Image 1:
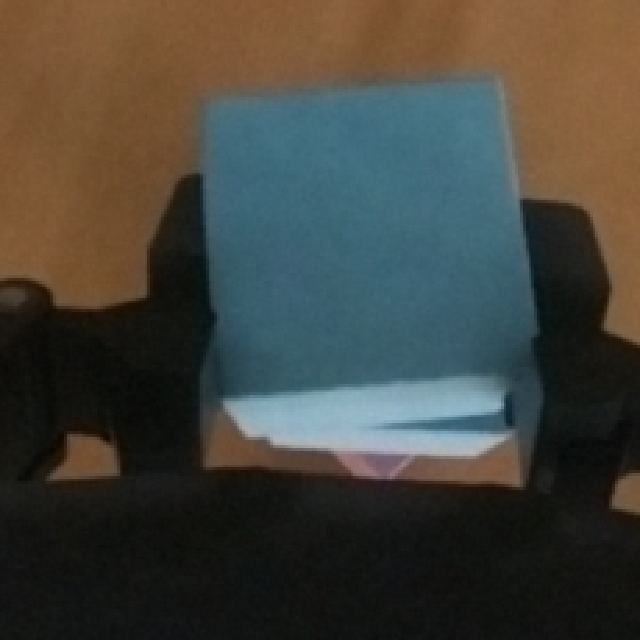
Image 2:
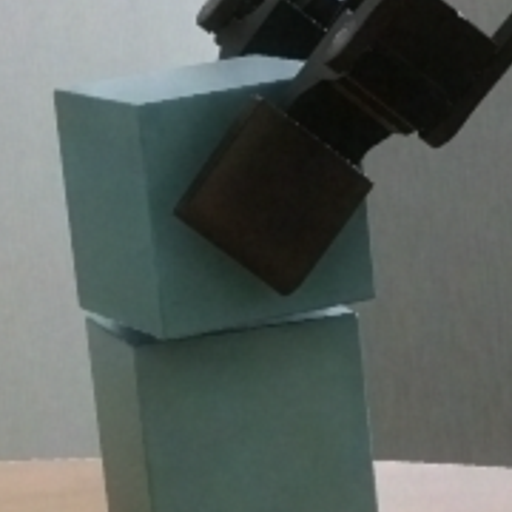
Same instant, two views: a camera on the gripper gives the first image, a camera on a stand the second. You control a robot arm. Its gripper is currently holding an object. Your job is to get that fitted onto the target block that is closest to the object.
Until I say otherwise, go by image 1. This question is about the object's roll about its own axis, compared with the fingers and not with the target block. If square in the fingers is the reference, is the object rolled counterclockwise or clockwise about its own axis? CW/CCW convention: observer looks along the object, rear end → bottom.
counterclockwise
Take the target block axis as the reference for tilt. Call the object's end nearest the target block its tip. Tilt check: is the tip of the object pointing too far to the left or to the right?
right
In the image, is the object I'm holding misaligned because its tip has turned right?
Yes
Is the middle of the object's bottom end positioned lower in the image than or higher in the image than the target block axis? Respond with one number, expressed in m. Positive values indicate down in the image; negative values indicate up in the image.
-0.0001
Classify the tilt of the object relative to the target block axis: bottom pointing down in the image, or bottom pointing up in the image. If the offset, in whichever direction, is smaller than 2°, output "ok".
ok
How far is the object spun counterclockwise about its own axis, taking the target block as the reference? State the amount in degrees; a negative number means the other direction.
9
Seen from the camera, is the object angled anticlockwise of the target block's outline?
Yes
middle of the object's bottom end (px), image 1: [359, 302]
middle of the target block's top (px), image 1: [394, 307]
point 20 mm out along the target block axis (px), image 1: [409, 265]
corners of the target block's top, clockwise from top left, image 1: [279, 181], [518, 198], [514, 437], [260, 423]
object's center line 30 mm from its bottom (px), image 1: [365, 229]
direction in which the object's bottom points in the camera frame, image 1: [-0.08, 0.31, 0.95]
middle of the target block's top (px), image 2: [217, 313]
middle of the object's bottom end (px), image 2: [224, 304]
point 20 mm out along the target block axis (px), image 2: [200, 164]
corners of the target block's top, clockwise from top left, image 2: [82, 315], [294, 282], [360, 310], [132, 346]
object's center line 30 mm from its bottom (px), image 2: [199, 78]
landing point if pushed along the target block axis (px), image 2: [226, 317]
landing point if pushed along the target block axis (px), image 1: [358, 305]
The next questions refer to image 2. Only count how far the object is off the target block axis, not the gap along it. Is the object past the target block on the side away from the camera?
No
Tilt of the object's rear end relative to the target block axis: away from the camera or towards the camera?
towards
